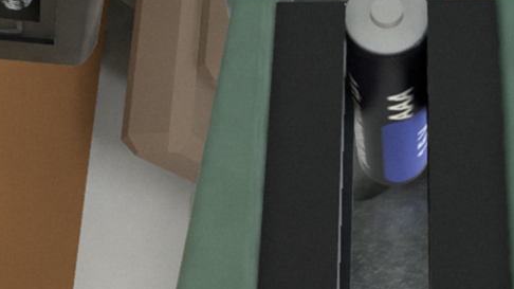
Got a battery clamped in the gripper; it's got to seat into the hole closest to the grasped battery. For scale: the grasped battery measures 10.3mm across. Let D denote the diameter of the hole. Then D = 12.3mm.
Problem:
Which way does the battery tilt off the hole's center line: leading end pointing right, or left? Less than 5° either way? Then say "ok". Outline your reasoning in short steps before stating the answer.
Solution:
Leading end at (393, 154)
30 mm back along its center line: (389, 65)
If it were straight, that would be at (394, 98)
The difference has a component of 5.6 px left
At about 8.33 px/mm, that's 5.6 / 8.33 = 0.7 mm
Its tail end leans asin(0.7 / 30) = 1° that way, so its leading end points right
=> ok
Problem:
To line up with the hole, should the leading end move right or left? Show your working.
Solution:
Leading end at (393, 154), hole at (358, 159)
Gap along the axis ≈ 3.0 mm
Pushed straight in, it lands at (393, 158)
Its miss has a component of 35.6 px right
Scale that way ≈ 6.75 px/mm
Offset = 35.6 / 6.75 = 5.3 mm
=> left
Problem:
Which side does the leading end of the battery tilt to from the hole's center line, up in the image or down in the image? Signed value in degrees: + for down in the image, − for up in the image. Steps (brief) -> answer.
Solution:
Leading end at (393, 154)
30 mm back along its center line: (389, 65)
If it were straight, that would be at (394, 98)
The difference has a component of 32.9 px up in the image
At about 7.99 px/mm, that's 32.9 / 7.99 = 4.1 mm
Its tail end leans asin(4.1 / 30) = 8° that way, so its leading end points down in the image
=> 8
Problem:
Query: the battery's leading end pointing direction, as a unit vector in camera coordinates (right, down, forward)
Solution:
[-0.06, 0.49, 0.87]
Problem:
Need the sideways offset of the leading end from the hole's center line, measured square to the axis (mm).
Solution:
5.3
